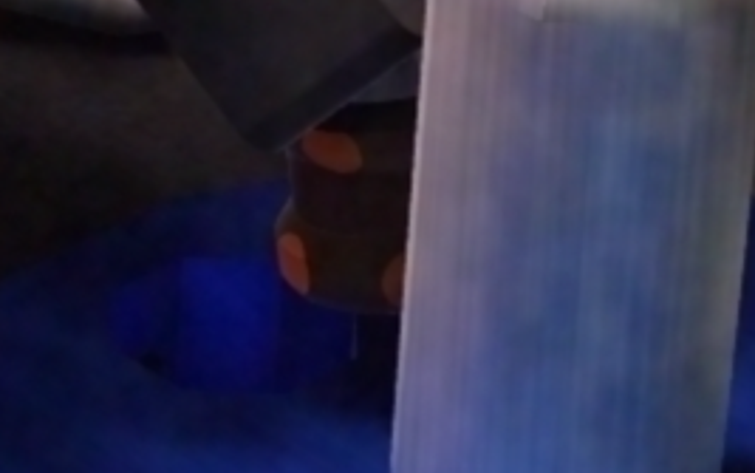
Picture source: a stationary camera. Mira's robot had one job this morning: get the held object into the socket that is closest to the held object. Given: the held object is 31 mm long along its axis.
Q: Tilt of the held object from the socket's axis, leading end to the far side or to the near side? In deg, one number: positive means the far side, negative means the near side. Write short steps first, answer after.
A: If it were straight, the held object would be seen about 58° from end-on
It's seen about 65° from end-on
Its rear end leans 65 - 58 = 7° to the far side, so its leading end points to the near side
So: -7
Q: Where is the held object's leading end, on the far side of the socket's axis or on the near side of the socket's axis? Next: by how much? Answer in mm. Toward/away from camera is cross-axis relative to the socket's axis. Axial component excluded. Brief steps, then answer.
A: Leading end at (398, 269), socket at (234, 325)
Gap along the axis ≈ 5.8 mm
Pushed straight in, it lands at (393, 334)
Its miss has a component of 2.6 px to the far side
Scale that way ≈ 7.02 px/mm
Offset = 2.6 / 7.02 = 0.4 mm
So: Far side, 0.4 mm
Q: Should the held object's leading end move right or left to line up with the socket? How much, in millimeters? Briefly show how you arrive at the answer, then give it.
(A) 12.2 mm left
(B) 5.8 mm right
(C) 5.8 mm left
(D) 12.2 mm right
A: Leading end at (398, 269), socket at (234, 325)
Gap along the axis ≈ 5.8 mm
Pushed straight in, it lands at (393, 334)
Its miss has a component of 159.6 px right
Scale that way ≈ 13.13 px/mm
Offset = 159.6 / 13.13 = 12.2 mm
So: A
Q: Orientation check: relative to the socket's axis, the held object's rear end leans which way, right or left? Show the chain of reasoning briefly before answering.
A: Leading end at (398, 269)
10 mm back along its center line: (386, 149)
If it were straight, that would be at (407, 156)
The difference has a component of 21.3 px left
At about 13.3 px/mm, that's 21.3 / 13.3 = 1.6 mm
Its rear end leans asin(1.6 / 10) = 9° that way, so its leading end points right
So: Left
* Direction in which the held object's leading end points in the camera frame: [0.08, 0.89, 0.45]
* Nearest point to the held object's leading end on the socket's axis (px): (238, 260)
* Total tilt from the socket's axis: 11 deg
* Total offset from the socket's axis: 12.2 mm
